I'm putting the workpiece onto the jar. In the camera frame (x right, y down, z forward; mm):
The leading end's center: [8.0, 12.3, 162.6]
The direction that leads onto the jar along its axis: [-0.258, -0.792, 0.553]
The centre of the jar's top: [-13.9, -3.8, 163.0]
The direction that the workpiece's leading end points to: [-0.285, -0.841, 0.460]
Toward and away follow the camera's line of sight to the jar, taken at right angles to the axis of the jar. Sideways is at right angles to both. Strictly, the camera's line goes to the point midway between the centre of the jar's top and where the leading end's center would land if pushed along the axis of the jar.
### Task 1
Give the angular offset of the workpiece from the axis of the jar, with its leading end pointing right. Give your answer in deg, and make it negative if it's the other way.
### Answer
-0.8
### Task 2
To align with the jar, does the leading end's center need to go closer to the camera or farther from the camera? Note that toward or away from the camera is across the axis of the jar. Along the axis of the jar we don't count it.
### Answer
closer
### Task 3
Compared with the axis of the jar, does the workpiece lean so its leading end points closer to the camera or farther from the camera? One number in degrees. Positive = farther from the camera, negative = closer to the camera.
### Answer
-6.2
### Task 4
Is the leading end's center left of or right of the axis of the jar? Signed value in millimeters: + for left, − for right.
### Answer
-16.2
